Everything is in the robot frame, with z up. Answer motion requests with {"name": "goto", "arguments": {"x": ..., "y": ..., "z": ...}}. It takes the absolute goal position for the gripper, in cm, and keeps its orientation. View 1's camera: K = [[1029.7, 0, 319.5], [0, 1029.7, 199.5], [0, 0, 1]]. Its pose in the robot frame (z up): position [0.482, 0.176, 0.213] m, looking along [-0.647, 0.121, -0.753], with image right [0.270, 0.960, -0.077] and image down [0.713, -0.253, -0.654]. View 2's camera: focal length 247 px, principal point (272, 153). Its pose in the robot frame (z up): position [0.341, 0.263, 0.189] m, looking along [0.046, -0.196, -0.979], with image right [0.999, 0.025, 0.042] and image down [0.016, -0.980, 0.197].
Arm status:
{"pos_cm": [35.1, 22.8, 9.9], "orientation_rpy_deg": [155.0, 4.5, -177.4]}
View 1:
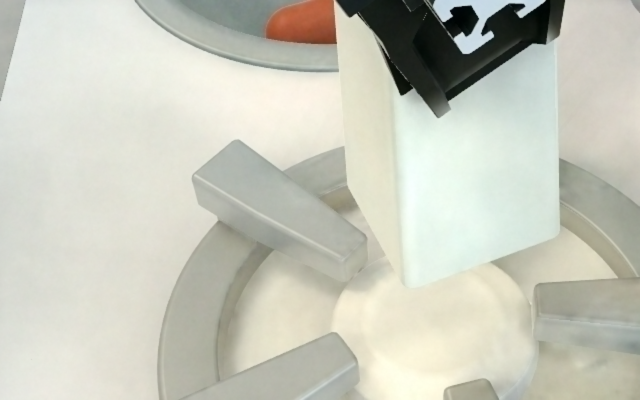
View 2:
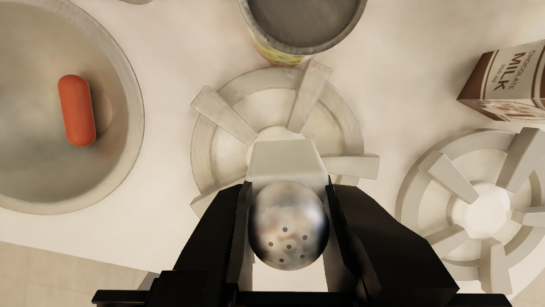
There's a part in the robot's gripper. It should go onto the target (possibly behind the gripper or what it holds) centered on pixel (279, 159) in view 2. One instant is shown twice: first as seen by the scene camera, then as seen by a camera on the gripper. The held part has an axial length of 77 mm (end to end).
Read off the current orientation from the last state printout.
[155.0, 4.5, -177.4]

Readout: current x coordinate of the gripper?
35.1 cm

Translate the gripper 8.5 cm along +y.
{"name": "goto", "arguments": {"x": 35.1, "y": 31.3, "z": 9.9}}
